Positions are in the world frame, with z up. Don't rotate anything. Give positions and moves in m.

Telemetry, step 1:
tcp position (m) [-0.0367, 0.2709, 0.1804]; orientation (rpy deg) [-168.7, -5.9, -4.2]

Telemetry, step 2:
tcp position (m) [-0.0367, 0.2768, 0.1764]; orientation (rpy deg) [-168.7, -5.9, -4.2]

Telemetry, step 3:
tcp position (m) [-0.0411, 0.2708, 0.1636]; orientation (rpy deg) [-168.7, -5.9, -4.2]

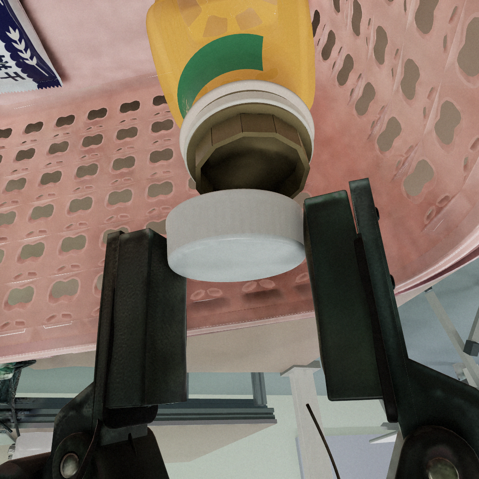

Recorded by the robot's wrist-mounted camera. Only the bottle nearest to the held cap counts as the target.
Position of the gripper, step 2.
[-0.0367, 0.2768, 0.1764]
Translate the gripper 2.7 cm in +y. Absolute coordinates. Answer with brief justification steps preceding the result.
Now at [-0.0411, 0.2708, 0.1636]
Move by [0.0000, 0.0270, 0.0000]
x: -0.0411 + 0.0000 = -0.0411
y: 0.2708 + 0.0270 = 0.2978
z: 0.1636 + 0.0000 = 0.1636
Answer: [-0.0411, 0.2978, 0.1636]
